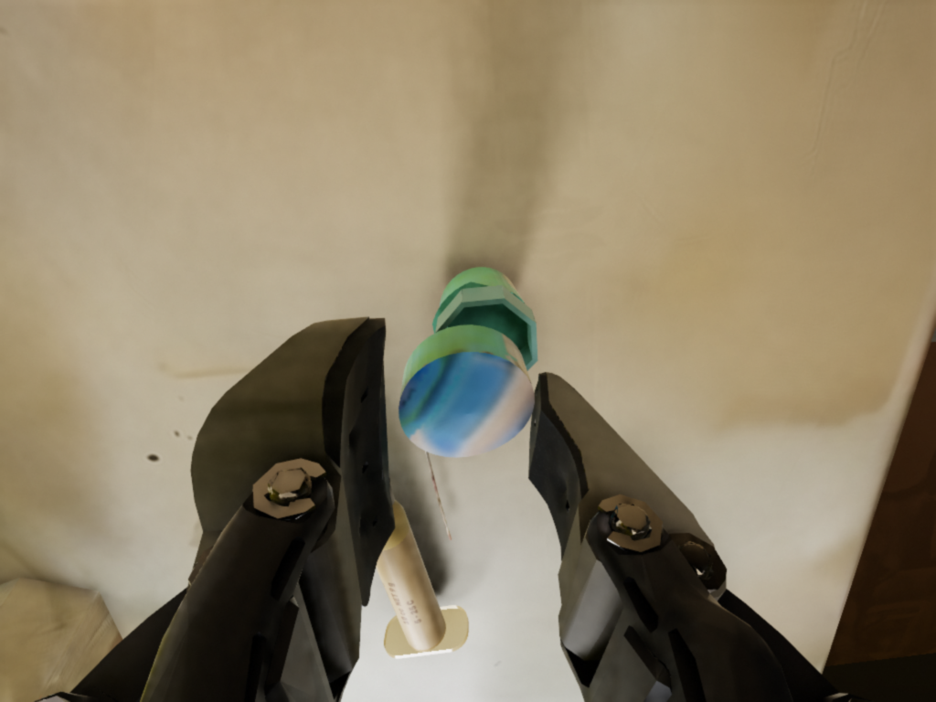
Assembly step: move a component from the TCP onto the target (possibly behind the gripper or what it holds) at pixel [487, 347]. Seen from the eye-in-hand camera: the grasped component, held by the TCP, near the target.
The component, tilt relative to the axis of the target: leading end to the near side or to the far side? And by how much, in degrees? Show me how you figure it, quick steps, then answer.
If it were straight, the component would be seen about 30° from end-on
It's seen about 34° from end-on
Its rear end leans 34 - 30 = 4° to the far side, so its leading end points to the near side
Answer: 4° to the near side

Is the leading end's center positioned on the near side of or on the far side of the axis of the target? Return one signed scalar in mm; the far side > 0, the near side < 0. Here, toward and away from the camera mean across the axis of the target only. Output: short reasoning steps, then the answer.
Leading end at [463, 378], target at [487, 347]
Gap along the axis ≈ 6.1 mm
Pushed straight on, it lands at [463, 367]
Its miss has a component of 18.9 px to the far side
Scale that way ≈ 3.33 px/mm
Offset = 18.9 / 3.33 = 5.7 mm
Answer: 5.7

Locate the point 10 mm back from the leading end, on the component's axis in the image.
[463, 402]

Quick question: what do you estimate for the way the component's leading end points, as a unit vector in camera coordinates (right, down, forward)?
[-0.01, -0.52, 0.86]

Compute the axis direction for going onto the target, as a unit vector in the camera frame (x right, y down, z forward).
[0.00, -0.45, 0.89]

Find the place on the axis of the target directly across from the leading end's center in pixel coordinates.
[488, 358]
